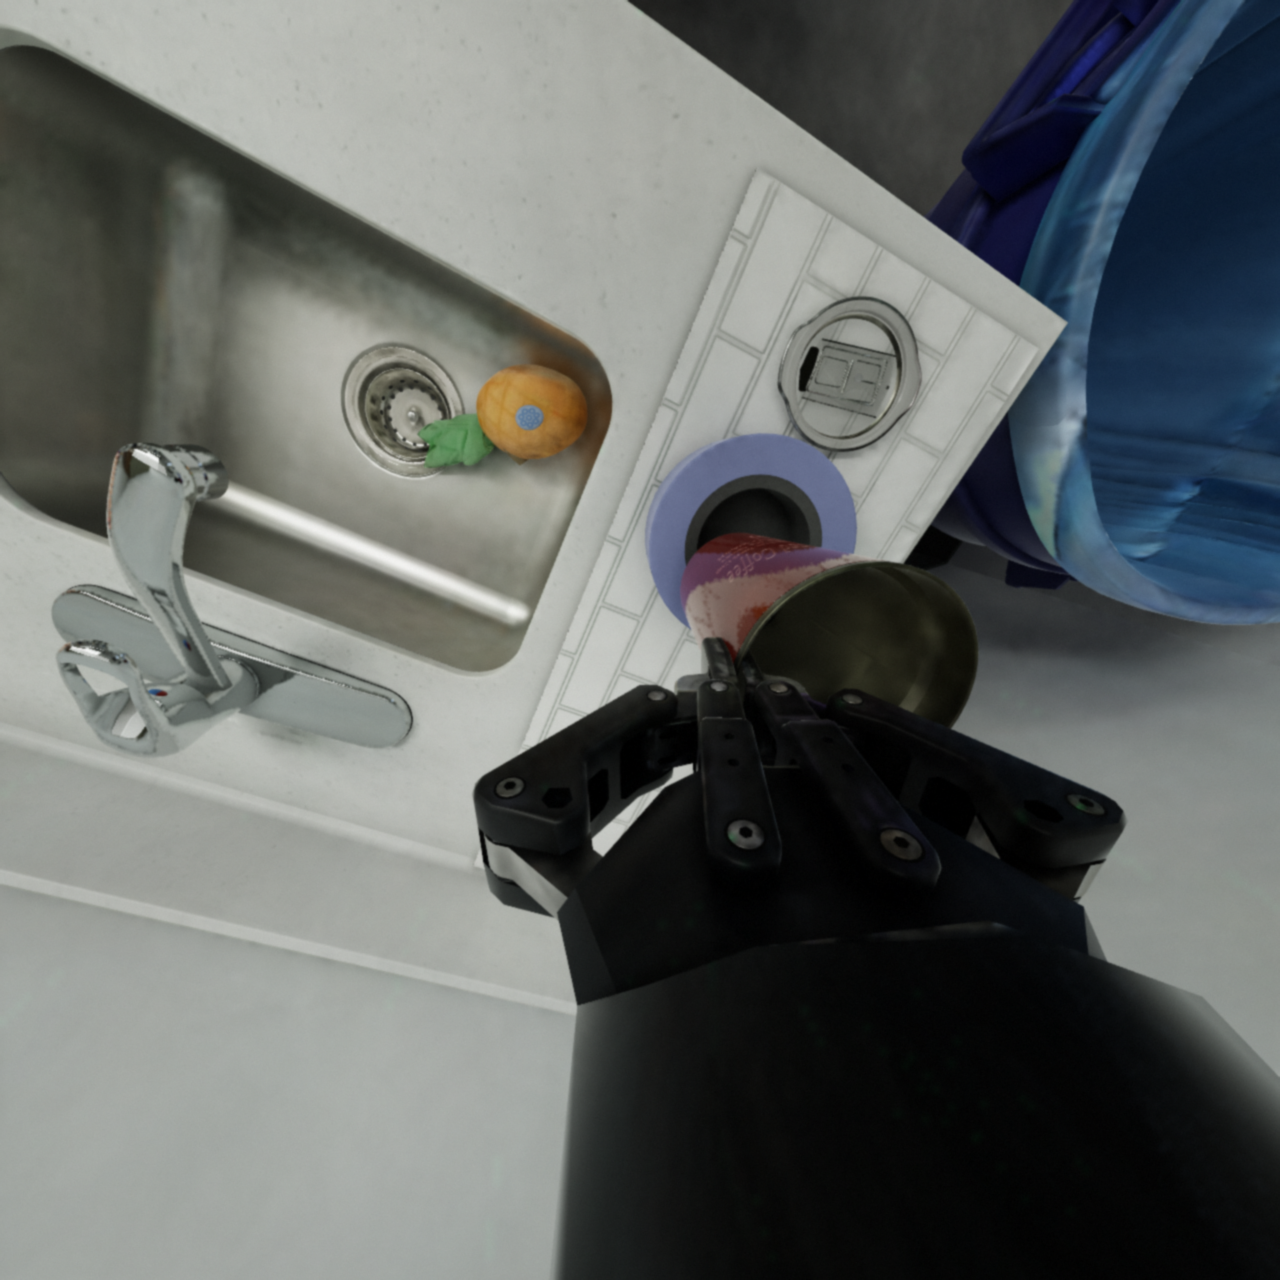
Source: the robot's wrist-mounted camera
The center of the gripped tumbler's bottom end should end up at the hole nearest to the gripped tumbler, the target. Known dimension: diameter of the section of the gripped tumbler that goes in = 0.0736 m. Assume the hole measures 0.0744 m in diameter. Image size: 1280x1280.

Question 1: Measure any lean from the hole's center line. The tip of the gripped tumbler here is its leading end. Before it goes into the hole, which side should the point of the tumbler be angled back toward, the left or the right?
It should be angled back toward the right.

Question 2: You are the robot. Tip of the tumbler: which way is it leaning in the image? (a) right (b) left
b

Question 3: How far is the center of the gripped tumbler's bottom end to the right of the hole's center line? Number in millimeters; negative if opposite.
-15.5

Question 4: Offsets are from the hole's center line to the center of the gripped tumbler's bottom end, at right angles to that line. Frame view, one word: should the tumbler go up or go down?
up

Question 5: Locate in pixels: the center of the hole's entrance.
(753, 548)

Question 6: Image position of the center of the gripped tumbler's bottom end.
(733, 588)

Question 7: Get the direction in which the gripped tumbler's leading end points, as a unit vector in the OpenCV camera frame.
[-0.10, -0.35, 0.93]

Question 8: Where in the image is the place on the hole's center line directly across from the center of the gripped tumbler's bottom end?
(761, 553)

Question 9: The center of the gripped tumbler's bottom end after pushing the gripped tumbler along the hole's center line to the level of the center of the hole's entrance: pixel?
(727, 581)
